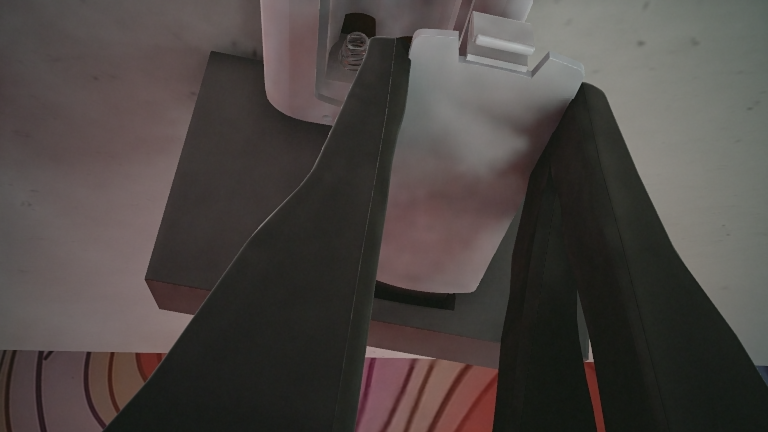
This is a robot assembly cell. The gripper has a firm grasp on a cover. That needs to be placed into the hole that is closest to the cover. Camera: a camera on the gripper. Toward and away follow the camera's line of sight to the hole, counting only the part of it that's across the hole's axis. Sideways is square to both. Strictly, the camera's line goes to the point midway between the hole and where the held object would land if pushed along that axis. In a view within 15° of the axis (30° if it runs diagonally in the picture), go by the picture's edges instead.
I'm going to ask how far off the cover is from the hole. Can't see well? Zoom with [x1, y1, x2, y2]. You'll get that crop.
[210, 0, 610, 400]
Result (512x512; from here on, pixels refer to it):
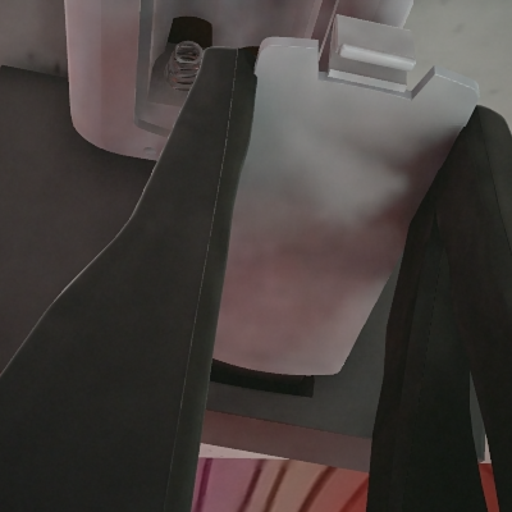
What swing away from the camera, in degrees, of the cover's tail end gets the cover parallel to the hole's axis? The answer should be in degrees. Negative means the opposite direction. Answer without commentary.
-15
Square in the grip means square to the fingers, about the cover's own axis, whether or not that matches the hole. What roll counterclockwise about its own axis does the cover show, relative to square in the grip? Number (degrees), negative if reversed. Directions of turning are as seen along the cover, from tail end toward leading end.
1
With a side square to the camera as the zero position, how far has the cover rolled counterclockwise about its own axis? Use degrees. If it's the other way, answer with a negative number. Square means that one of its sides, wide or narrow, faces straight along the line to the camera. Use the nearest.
13
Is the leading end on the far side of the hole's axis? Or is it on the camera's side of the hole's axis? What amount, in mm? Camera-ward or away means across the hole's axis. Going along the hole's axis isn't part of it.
Camera's side, 1 mm
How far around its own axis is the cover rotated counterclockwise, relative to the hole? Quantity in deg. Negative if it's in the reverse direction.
0
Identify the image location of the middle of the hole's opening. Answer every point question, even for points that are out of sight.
[233, 368]
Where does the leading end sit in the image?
[257, 364]
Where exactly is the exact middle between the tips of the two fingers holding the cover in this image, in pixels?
[345, 116]
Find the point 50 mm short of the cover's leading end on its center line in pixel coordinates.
[345, 134]
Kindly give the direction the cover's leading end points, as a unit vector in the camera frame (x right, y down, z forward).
[-0.18, 0.62, 0.77]
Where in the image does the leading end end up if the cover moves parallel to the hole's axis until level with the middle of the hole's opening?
[248, 380]
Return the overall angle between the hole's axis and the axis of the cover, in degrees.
16 deg
